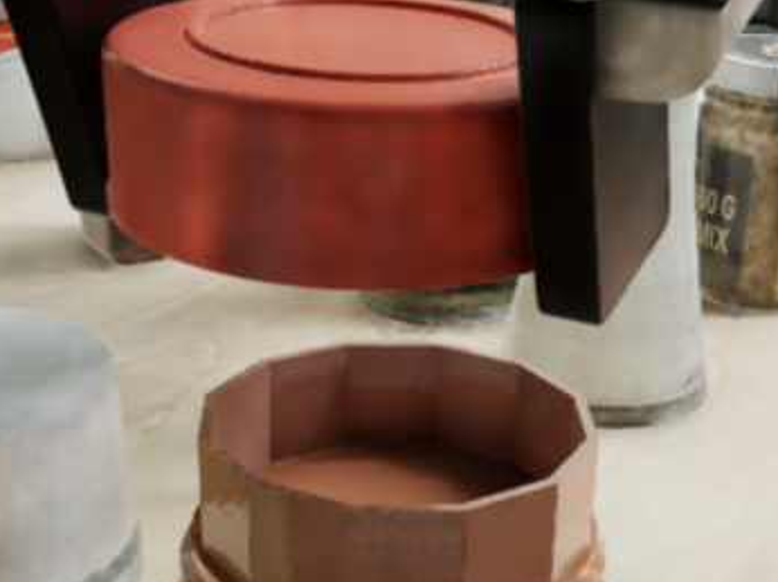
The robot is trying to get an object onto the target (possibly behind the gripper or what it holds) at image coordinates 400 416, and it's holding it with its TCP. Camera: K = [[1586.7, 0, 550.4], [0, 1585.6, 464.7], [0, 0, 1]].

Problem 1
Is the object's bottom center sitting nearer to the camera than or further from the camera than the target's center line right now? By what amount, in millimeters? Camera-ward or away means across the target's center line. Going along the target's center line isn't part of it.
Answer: Nearer, 2 mm

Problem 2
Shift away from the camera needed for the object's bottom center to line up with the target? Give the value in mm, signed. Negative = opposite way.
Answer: +2

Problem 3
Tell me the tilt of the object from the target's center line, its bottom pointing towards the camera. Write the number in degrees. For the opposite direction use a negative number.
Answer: -1

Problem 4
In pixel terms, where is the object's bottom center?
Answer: (361, 203)

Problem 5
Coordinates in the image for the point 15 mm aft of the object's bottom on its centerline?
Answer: (362, 72)

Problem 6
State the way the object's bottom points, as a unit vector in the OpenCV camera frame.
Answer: [-0.07, 0.88, 0.46]

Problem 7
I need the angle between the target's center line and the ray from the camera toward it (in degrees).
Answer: 65°

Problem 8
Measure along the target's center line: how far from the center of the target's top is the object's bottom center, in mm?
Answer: 28 mm

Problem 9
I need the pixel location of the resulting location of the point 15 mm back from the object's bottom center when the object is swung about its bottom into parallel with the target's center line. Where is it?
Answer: (361, 72)

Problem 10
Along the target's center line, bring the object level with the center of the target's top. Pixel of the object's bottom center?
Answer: (360, 424)
